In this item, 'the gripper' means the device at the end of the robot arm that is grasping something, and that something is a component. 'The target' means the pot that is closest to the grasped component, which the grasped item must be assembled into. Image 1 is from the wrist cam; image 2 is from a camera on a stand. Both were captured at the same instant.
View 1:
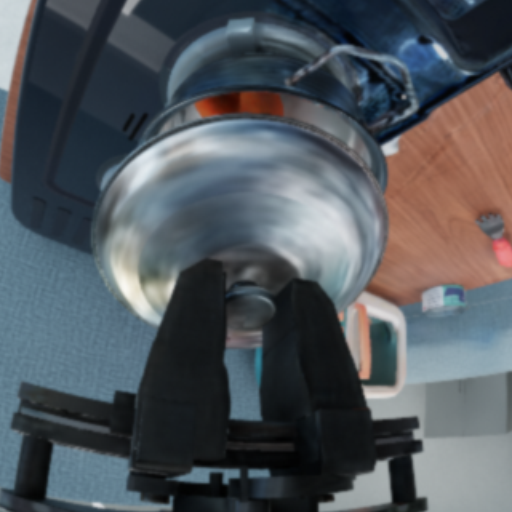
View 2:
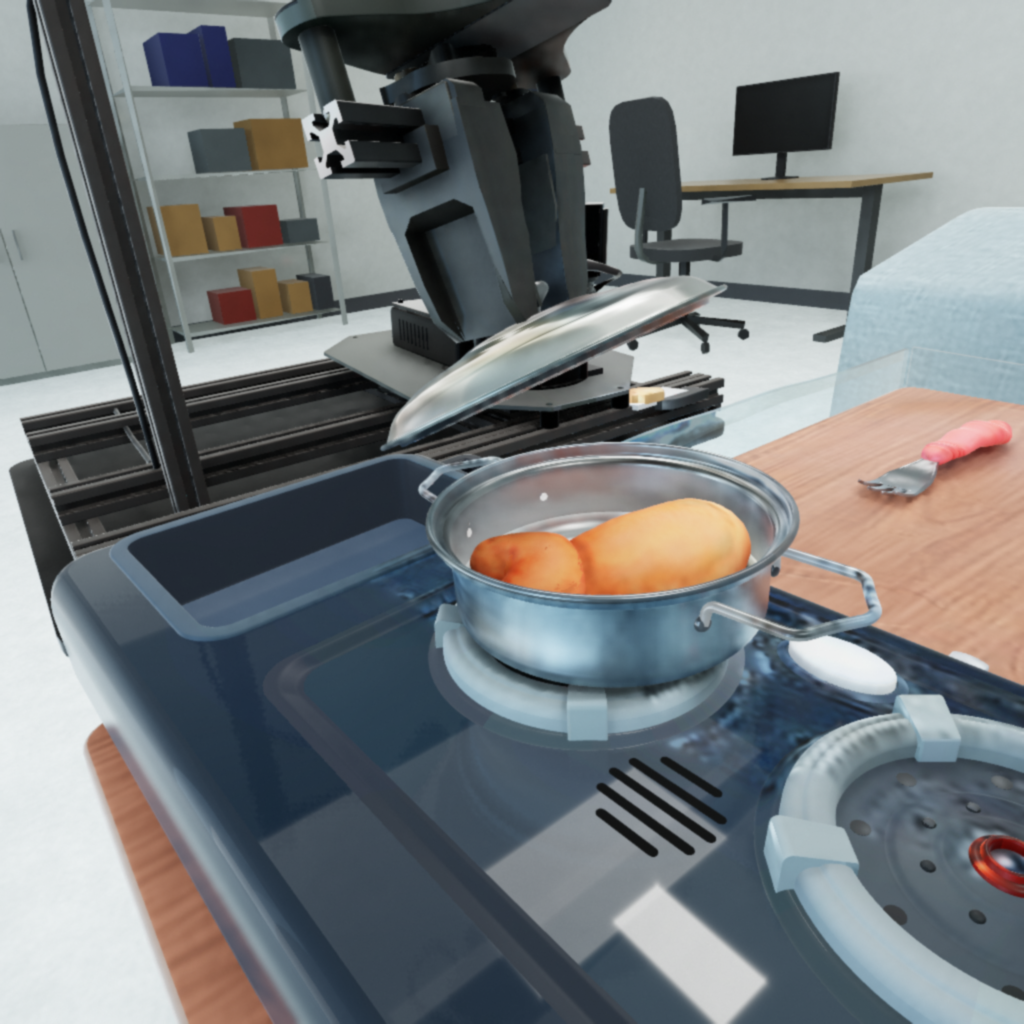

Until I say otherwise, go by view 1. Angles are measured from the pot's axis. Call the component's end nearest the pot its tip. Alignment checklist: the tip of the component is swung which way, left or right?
left

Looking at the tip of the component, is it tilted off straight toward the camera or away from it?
Away

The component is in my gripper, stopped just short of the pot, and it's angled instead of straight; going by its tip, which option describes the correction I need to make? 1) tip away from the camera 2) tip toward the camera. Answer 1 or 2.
2

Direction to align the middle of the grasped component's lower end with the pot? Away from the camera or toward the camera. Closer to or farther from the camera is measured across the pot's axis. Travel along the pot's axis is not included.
away

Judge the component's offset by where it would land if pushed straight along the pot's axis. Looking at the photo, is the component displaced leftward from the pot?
Yes

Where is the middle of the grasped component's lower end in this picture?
(242, 256)

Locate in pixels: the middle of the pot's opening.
(259, 186)

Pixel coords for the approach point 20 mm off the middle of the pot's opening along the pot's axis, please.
(254, 230)

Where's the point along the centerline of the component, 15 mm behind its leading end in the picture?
(245, 291)

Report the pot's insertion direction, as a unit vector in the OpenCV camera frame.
[0.12, -0.87, 0.47]

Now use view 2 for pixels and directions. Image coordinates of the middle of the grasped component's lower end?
(551, 378)

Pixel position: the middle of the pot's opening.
(606, 504)

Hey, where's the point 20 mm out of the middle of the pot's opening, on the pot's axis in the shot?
(605, 436)

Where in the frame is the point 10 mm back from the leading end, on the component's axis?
(535, 342)

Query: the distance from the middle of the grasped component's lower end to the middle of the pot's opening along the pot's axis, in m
0.037 m

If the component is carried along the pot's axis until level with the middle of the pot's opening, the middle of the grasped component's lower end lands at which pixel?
(556, 506)

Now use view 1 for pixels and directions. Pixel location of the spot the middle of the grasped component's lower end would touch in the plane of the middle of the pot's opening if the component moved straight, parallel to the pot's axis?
(254, 164)
